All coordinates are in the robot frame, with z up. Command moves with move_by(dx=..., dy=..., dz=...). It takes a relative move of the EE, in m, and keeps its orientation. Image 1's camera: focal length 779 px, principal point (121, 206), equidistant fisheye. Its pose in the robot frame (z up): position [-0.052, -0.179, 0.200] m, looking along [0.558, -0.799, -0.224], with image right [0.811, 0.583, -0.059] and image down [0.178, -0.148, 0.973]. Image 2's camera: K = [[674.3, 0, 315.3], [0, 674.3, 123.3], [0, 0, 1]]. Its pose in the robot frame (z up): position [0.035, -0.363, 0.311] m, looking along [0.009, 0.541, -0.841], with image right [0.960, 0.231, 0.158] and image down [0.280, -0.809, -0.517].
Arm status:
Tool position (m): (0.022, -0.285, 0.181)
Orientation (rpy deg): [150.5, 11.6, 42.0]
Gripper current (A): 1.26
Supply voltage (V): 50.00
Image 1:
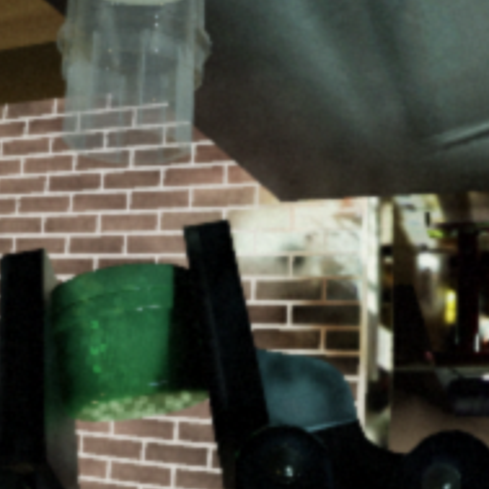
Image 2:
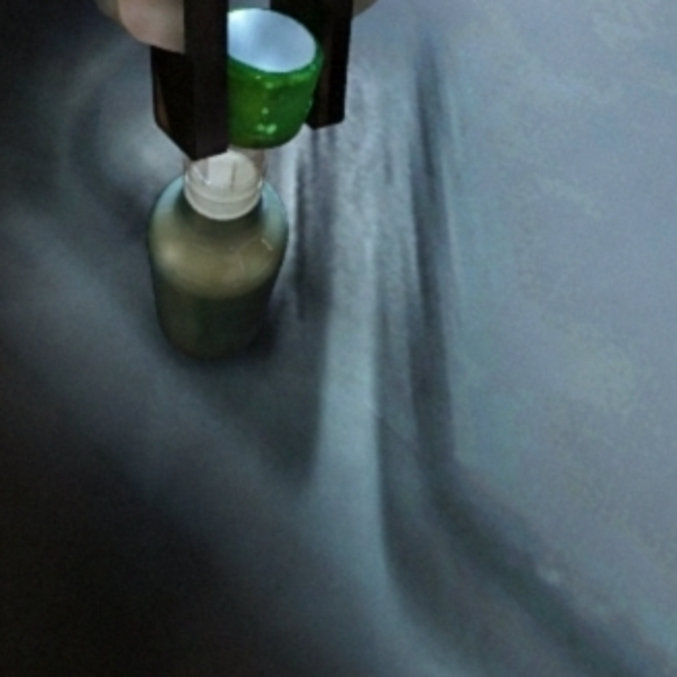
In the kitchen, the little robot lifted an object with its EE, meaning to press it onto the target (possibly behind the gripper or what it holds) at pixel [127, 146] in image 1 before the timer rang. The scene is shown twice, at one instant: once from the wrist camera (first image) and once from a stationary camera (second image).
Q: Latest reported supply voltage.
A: 50.00 V
